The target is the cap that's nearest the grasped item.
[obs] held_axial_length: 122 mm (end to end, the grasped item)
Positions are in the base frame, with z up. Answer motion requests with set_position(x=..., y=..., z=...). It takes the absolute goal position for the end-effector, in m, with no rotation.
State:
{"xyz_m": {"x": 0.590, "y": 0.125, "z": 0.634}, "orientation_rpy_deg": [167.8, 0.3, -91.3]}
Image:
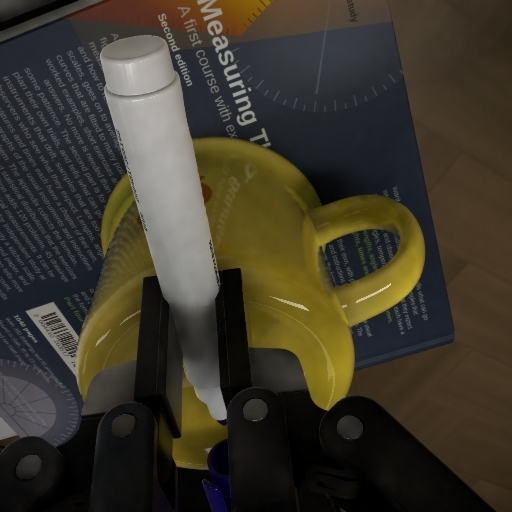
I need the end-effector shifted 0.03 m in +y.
set_position(x=0.590, y=0.155, z=0.634)
